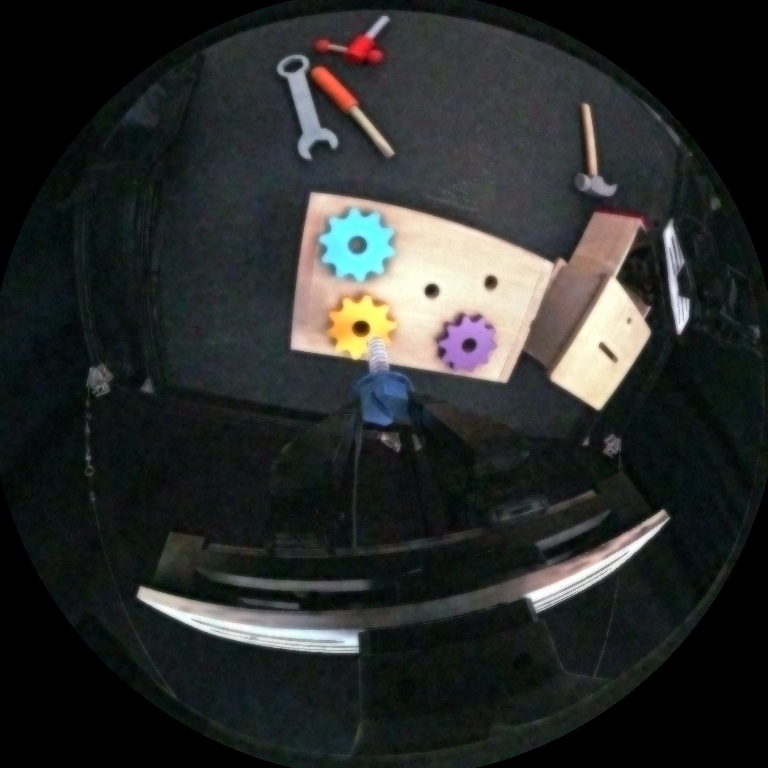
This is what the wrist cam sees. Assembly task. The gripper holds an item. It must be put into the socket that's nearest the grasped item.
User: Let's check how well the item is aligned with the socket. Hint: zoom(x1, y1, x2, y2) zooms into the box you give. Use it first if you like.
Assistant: zoom(300, 300, 410, 410)
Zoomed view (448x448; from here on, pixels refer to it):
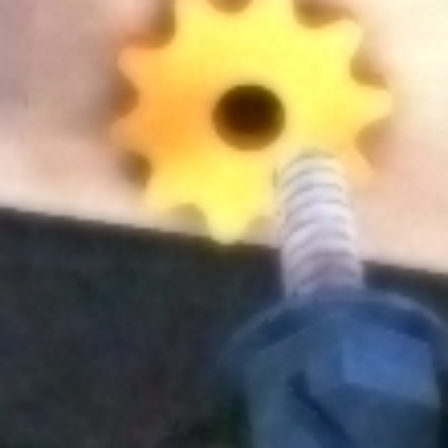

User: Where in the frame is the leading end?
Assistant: [305, 171]

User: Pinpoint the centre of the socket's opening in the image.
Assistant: [249, 118]

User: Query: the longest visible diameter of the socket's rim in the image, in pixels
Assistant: 72

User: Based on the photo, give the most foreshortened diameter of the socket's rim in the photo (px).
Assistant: 67

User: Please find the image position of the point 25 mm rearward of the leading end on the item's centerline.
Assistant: [318, 272]

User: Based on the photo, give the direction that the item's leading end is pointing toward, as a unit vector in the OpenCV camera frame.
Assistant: [-0.10, -0.72, 0.69]

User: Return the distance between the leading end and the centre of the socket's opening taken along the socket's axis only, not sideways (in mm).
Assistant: 24.2

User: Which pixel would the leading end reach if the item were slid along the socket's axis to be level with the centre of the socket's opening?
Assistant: [298, 120]

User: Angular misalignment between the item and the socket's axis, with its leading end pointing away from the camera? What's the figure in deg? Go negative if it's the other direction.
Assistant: -13.6

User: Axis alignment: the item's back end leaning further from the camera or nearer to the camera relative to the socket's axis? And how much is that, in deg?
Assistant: 13.6 degrees further

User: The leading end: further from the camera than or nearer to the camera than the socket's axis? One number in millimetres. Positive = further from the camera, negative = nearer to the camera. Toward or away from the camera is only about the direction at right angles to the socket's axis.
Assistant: 1.1
